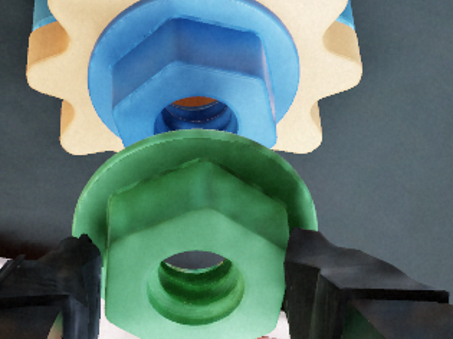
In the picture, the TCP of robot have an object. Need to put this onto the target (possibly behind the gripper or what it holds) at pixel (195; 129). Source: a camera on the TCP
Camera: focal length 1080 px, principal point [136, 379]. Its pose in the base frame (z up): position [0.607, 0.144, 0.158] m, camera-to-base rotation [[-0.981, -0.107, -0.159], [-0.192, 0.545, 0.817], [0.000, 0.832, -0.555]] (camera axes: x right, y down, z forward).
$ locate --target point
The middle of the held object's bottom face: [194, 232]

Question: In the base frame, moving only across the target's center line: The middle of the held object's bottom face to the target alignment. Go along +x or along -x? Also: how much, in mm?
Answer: -x, 2 mm
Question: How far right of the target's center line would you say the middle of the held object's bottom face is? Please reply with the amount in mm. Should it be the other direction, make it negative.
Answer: -1
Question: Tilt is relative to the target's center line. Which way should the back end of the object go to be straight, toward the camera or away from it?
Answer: Away from the camera, by 11°.
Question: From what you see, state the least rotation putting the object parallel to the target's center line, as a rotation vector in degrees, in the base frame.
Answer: [-11, -3, 0]
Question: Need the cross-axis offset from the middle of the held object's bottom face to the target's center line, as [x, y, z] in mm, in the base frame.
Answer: [-1.6, 2.4, 0.0]
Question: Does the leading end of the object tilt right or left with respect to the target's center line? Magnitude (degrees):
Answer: 0°
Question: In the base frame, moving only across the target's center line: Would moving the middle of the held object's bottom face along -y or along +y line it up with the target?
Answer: +y
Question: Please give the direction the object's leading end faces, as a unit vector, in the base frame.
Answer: [-0.06, 0.19, -0.98]
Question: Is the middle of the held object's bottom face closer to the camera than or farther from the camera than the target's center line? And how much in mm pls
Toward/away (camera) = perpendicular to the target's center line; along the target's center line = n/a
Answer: Closer, 3 mm
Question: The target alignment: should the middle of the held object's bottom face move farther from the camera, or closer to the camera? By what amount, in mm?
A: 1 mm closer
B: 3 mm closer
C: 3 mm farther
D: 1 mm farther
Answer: C
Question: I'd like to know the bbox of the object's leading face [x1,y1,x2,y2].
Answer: [73, 127, 316, 322]
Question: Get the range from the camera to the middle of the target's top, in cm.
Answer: 17.3 cm
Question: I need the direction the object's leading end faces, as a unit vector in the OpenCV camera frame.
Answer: [0.02, -0.71, 0.71]
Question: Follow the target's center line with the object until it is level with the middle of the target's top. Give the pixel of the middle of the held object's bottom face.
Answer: [189, 116]
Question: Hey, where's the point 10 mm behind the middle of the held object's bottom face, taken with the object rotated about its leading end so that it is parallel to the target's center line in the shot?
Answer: [196, 287]
